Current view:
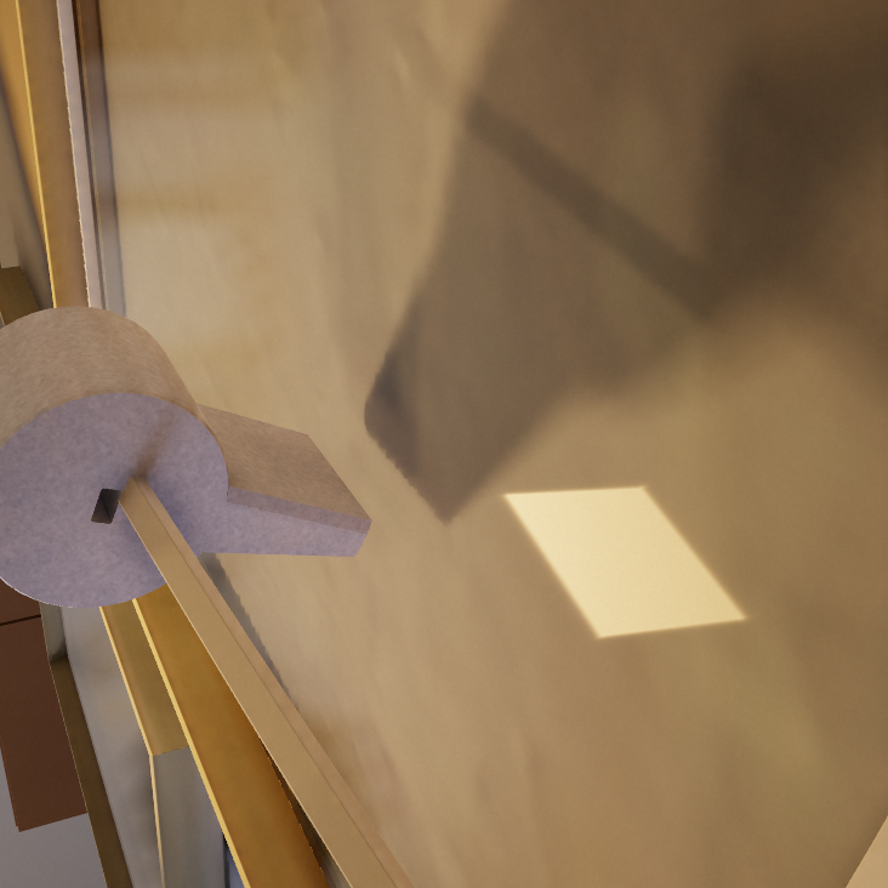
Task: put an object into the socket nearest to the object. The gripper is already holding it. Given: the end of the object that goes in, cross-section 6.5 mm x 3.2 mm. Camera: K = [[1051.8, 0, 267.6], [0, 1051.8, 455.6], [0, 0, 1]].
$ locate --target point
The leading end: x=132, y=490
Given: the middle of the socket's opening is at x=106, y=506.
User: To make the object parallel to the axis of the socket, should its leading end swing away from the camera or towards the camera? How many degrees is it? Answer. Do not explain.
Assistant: away, 2 degrees
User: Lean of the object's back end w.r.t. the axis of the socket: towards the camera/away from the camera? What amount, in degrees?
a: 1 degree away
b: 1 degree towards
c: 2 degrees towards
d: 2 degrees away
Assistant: d
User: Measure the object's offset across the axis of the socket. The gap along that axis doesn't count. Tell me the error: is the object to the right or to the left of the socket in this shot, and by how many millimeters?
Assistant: To the right, 5.3 millimeters
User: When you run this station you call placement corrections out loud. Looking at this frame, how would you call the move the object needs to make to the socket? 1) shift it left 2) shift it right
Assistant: 1
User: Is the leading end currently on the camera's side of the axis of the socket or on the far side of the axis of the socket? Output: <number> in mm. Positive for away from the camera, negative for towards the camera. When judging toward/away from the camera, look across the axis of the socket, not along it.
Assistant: -1.4
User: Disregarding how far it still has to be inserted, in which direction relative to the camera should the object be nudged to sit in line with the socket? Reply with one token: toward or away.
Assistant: away
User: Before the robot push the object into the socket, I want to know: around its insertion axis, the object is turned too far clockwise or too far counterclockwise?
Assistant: Too far clockwise
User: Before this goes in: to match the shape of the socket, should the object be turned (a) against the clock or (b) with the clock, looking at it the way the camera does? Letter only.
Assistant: a
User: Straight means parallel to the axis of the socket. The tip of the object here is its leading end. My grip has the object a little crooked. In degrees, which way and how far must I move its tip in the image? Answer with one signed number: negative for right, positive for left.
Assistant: -6°
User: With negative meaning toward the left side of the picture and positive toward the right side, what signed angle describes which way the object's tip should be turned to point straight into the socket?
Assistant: +6°
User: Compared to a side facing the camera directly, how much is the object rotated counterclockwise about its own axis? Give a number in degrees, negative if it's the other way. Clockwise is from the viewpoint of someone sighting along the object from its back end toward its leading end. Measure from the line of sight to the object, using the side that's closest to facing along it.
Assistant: 35
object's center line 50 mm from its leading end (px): x=248, y=669
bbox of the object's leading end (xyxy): [117, 474, 146, 505]
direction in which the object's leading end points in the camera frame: [-0.44, -0.50, 0.75]
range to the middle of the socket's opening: 19.4 cm
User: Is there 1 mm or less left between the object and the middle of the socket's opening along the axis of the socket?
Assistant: yes
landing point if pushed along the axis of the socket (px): x=131, y=489
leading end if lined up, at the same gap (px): x=107, y=507
